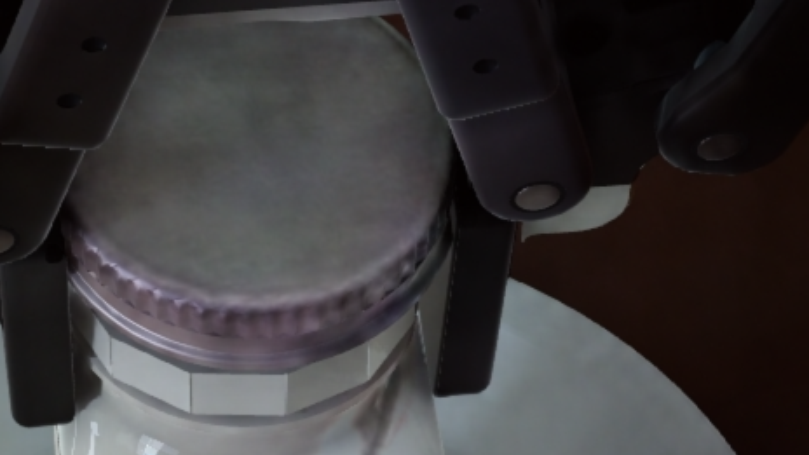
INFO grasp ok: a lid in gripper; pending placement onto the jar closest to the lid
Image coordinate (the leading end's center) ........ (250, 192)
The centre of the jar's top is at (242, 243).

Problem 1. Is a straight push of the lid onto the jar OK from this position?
No. Tilt the lid's back end 10° away from the camera, pivoting on its leading end. Shift the lid 1 mm left and 2 mm away from the camera. Then slide it straight on.
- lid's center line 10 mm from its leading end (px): (250, 139)
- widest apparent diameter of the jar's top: 352 px
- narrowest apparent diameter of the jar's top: 256 px
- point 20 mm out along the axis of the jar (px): (241, 112)
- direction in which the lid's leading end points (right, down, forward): [0.00, 0.54, 0.84]
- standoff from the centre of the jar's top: 10 mm
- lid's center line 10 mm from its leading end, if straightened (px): (250, 126)
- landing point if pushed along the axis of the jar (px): (250, 257)
